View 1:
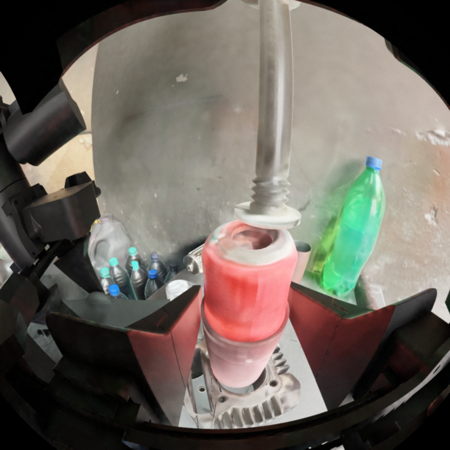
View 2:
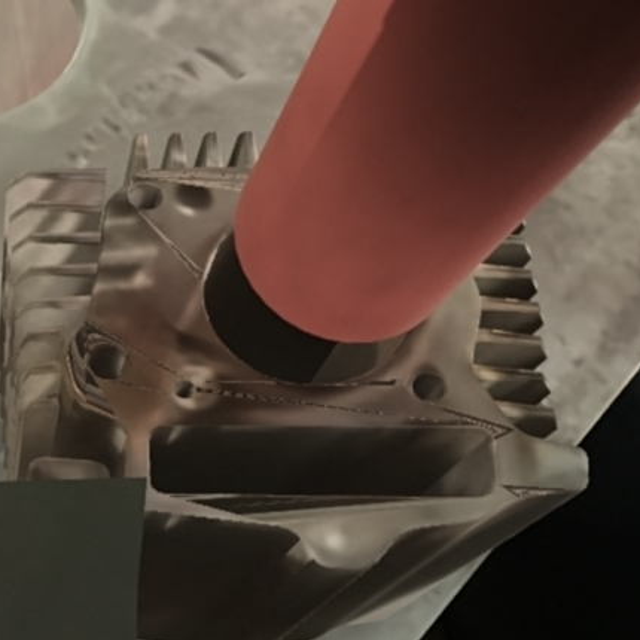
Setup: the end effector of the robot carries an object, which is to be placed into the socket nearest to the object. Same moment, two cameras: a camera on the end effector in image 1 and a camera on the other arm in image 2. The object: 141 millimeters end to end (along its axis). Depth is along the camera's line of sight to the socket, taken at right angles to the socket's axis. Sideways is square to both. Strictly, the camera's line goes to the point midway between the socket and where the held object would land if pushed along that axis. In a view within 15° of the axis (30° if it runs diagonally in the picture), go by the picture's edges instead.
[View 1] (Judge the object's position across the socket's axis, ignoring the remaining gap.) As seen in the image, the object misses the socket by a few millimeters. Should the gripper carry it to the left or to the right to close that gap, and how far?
To the right, 5.6 mm

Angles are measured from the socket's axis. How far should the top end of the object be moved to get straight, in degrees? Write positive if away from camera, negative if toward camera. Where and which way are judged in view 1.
+6°

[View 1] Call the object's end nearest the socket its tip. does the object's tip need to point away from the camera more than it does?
no
